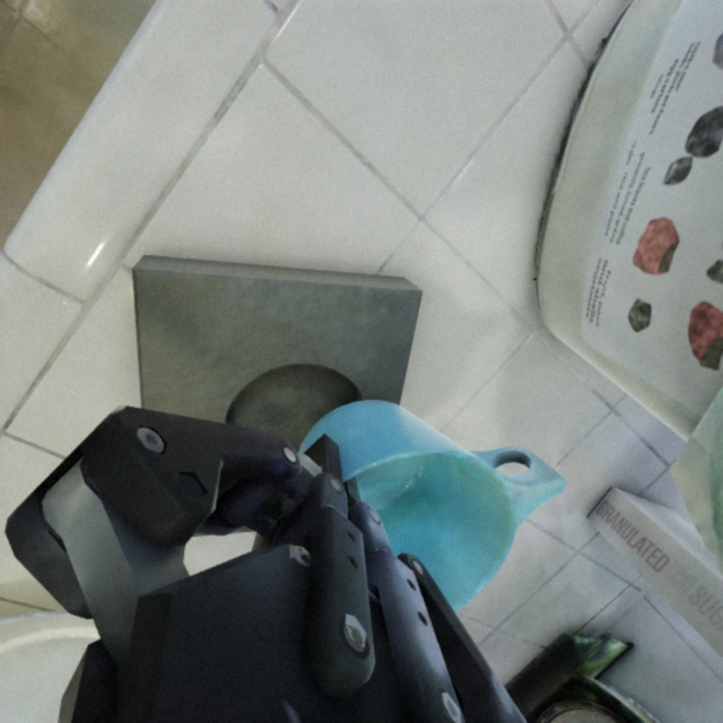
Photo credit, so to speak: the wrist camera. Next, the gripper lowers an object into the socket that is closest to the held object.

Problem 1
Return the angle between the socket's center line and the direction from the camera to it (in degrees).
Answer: 34
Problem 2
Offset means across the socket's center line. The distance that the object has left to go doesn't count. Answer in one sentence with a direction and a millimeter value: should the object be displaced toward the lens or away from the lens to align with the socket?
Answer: It should be displaced 12.5 mm toward the lens.
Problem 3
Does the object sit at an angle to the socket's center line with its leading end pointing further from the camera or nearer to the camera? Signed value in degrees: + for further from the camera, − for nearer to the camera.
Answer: 0
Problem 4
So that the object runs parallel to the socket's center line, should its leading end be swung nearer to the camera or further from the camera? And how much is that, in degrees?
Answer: 0°
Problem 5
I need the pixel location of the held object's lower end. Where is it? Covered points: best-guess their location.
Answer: (361, 455)
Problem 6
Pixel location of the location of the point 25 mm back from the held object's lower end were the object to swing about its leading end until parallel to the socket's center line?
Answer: (374, 487)
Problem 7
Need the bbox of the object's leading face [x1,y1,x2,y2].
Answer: [297, 398, 421, 505]
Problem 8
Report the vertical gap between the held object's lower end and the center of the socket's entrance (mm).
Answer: 23.4
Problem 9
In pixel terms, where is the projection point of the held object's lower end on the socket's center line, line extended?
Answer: (304, 454)
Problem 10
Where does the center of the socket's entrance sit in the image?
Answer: (298, 428)
